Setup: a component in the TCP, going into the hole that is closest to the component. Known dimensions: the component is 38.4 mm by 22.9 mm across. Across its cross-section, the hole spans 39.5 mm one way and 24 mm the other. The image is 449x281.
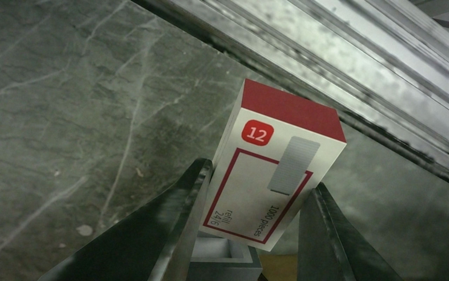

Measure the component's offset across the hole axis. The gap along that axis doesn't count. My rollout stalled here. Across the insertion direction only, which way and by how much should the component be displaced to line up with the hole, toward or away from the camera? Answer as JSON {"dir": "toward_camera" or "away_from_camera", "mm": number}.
{"dir": "away_from_camera", "mm": 2.0}
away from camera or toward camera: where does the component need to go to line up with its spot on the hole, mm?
away from camera, 2.0 mm
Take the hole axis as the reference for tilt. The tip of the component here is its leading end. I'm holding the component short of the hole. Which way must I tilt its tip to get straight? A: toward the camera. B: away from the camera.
A
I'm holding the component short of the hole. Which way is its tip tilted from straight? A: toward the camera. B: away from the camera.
B
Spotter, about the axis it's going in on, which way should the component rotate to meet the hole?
Counterclockwise
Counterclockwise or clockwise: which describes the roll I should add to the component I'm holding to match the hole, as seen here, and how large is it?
Counterclockwise, 17°.
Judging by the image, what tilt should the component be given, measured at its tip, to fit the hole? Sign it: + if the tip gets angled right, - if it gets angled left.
3°
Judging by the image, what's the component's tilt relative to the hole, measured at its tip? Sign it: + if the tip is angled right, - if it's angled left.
-3°
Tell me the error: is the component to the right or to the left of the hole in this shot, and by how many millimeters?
To the right, 10.3 millimeters
